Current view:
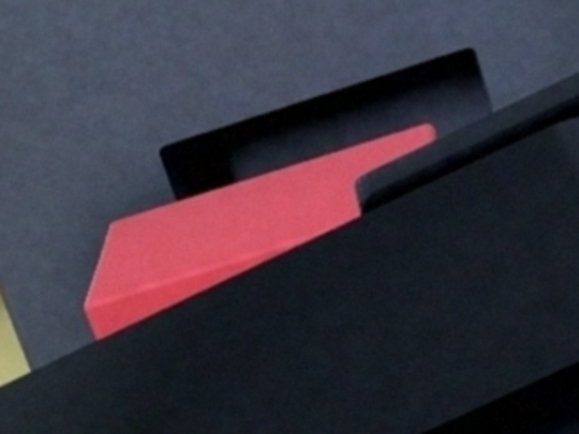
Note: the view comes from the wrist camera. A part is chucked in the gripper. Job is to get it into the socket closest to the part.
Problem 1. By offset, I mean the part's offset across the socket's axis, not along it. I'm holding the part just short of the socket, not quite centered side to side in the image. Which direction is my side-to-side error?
Leftward.

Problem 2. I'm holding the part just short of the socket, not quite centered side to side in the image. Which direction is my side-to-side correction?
Rightward.

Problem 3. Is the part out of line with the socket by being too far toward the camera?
No

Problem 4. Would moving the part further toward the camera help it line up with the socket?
Yes

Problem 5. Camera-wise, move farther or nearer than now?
Nearer

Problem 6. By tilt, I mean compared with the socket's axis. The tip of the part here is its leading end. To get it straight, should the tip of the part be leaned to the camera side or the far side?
Lean it 4° to the far side.
